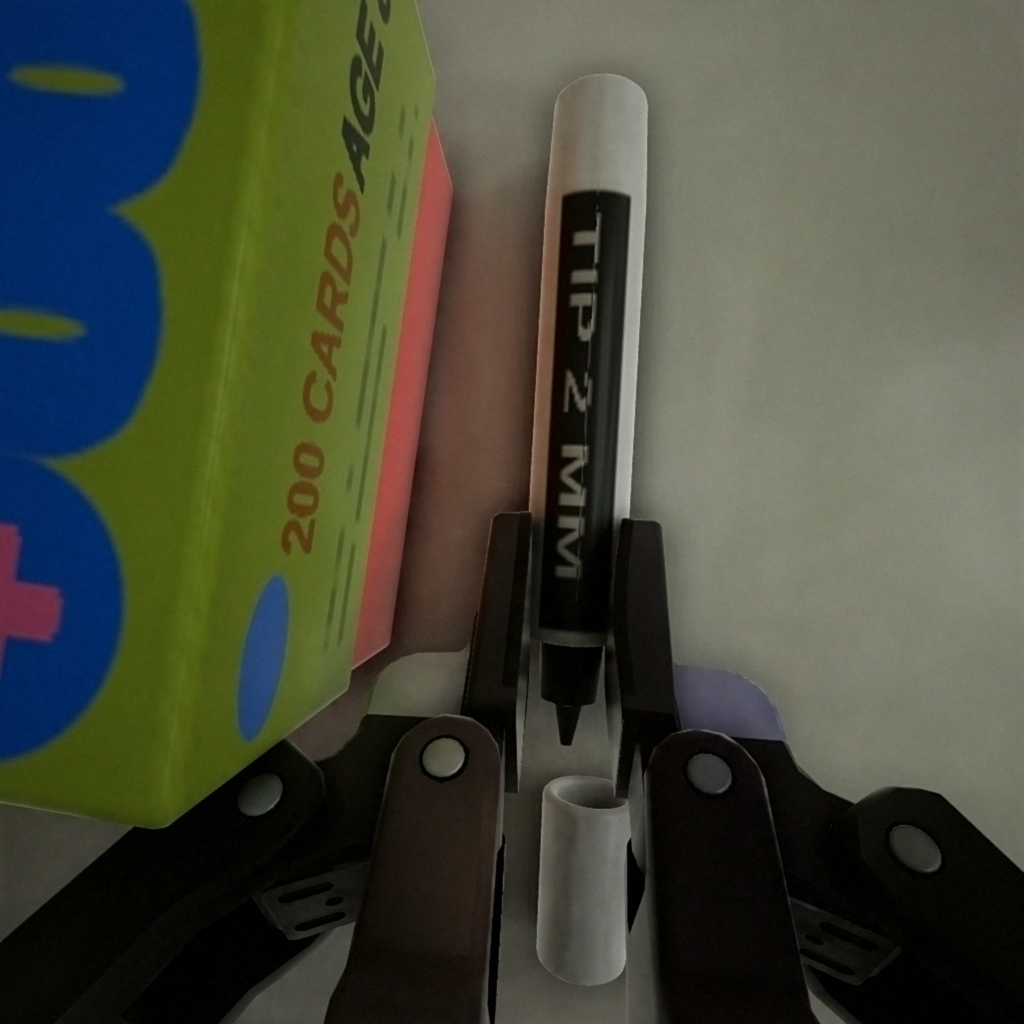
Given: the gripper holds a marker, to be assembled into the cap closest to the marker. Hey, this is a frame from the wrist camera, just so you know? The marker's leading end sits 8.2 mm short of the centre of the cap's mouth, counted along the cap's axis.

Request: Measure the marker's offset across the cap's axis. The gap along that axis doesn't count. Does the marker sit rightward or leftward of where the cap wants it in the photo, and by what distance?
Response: Leftward, 4.8 mm
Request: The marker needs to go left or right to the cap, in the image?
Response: Right
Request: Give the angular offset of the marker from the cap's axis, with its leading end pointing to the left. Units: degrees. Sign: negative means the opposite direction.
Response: -1
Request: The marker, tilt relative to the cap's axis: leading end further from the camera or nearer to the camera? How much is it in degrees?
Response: 2 degrees further
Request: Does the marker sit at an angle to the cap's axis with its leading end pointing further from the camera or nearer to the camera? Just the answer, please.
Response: further
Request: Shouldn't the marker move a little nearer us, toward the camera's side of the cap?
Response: No
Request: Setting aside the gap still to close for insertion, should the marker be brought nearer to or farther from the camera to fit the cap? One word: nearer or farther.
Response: farther
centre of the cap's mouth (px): [591, 792]
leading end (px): [566, 743]
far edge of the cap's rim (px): [591, 779]
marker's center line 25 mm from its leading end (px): [574, 597]
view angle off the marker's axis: 71 degrees
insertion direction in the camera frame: [-0.07, 1.00, -0.04]
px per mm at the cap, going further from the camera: 2.2
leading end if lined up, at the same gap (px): [594, 743]
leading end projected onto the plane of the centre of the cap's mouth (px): [562, 792]
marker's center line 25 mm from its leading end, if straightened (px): [576, 596]
